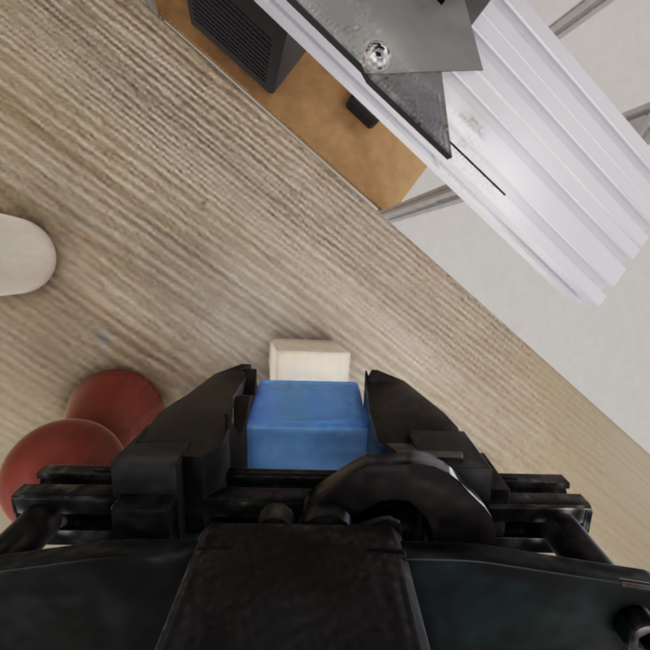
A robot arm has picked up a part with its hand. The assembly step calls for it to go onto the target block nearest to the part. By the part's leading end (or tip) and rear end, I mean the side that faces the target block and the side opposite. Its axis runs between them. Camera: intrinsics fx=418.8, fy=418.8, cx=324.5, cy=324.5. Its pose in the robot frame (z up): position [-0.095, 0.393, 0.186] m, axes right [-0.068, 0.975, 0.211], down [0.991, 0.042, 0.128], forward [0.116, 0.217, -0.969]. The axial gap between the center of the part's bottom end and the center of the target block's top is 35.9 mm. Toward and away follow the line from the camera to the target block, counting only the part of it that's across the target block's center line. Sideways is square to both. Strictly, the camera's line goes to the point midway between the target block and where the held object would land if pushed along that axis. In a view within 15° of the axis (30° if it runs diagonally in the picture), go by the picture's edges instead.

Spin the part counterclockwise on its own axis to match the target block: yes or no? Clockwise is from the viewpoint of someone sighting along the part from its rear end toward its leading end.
no
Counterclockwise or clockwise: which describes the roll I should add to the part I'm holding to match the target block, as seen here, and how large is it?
Clockwise, 3.3°.
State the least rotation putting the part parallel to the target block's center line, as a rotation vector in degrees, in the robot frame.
[-11, -8, 0]
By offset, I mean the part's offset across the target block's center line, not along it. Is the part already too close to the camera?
Yes
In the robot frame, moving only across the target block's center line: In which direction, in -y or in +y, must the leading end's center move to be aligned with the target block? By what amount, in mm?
+y, 7 mm
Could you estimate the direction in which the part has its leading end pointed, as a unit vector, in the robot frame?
[-0.15, 0.19, -0.97]
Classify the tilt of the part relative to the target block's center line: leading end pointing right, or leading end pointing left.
right
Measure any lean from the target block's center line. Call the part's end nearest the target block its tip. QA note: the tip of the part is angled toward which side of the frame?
Right
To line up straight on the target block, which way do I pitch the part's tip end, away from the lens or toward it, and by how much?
Away from the lens, 2.9°
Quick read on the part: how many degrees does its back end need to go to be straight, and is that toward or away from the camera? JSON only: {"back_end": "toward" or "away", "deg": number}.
{"back_end": "toward", "deg": 2.9}
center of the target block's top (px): (309, 425)
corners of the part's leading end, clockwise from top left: (259, 378), (358, 380), (349, 546), (262, 545)
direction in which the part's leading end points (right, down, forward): [-0.01, -0.26, 0.97]
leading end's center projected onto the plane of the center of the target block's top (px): (292, 425)
